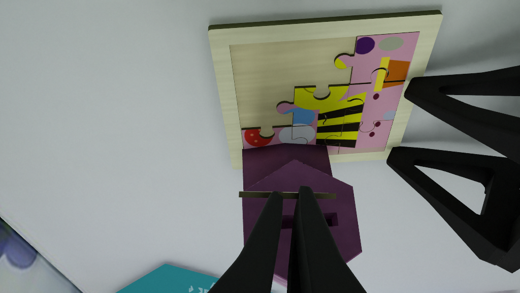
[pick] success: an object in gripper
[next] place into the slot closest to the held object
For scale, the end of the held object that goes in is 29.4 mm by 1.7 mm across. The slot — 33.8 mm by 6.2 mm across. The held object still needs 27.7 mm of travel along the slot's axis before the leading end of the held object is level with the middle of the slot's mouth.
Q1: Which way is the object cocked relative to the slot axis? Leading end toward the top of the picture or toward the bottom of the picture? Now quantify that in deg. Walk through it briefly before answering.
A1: Leading end at (276, 193)
30 mm back along its center line: (283, 194)
If it were straight, that would be at (280, 169)
The difference has a component of 24.4 px toward the bottom of the picture
At about 2.96 px/mm, that's 24.4 / 2.96 = 8.2 mm
Its back end leans asin(8.2 / 30) = 16° that way, so its leading end points toward the top of the picture
So: Up, 16 degrees
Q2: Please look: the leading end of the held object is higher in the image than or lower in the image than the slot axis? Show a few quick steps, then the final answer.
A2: Leading end at (276, 193), slot at (300, 221)
Gap along the axis ≈ 27.7 mm
Pushed straight in, it lands at (273, 209)
Its miss has a component of 11.1 px toward the top of the picture
Scale that way ≈ 2.18 px/mm
Offset = 11.1 / 2.18 = 5.1 mm
So: Higher
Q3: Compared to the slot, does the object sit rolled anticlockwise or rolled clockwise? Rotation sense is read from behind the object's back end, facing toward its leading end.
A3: Clockwise
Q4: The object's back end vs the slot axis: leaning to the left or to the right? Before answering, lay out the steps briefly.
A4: Leading end at (276, 193)
30 mm back along its center line: (283, 194)
If it were straight, that would be at (280, 169)
The difference has a component of 2.6 px to the right
At about 3.08 px/mm, that's 2.6 / 3.08 = 0.8 mm
Its back end leans asin(0.8 / 30) = 2° that way, so its leading end points to the left
So: Right
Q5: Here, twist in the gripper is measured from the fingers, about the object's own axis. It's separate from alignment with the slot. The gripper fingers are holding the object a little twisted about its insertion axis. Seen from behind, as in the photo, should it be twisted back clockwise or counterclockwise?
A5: Clockwise
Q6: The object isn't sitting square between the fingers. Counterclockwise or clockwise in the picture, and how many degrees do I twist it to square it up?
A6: Clockwise, 7°
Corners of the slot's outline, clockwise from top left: (262, 216), (336, 212), (338, 225), (263, 229)
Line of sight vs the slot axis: 13 degrees
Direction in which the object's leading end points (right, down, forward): [-0.04, 0.10, 0.99]
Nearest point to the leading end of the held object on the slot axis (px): (307, 206)
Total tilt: 16 degrees
